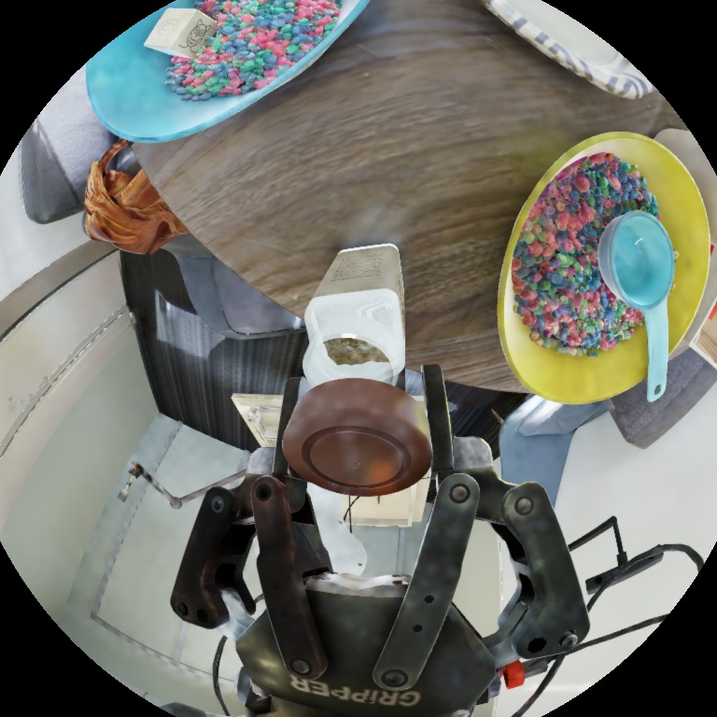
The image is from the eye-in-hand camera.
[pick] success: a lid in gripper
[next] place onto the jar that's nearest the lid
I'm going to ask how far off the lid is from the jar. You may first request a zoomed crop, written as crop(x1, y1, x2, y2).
crop(220, 250, 480, 510)
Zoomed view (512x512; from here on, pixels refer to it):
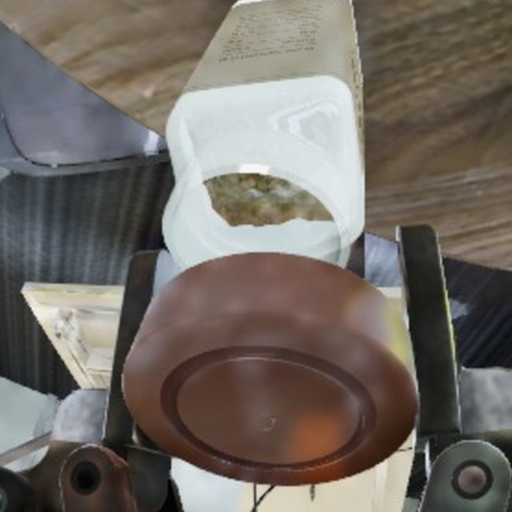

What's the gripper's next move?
Swing the lid's back end 7° away from the camera, pivoting on its leading end. Shift the lid 0.0073 m left and 0.0023 m away from the camera. Then guide it straight on.

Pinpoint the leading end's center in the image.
[274, 357]

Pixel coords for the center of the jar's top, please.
[254, 242]

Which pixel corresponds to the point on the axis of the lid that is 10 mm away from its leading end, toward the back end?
[268, 406]

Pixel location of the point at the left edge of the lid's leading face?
[142, 332]

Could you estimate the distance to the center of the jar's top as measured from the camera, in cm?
11.0 cm

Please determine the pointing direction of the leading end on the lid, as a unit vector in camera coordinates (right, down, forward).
[0.10, -0.55, 0.83]

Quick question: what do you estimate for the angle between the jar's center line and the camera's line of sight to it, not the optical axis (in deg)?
44

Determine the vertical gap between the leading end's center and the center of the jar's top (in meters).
0.0281

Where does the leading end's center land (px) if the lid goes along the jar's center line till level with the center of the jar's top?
[292, 241]

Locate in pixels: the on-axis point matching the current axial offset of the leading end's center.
[229, 357]

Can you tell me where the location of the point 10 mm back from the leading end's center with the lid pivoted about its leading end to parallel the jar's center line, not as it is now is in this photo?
[266, 410]

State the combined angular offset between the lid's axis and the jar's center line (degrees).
7
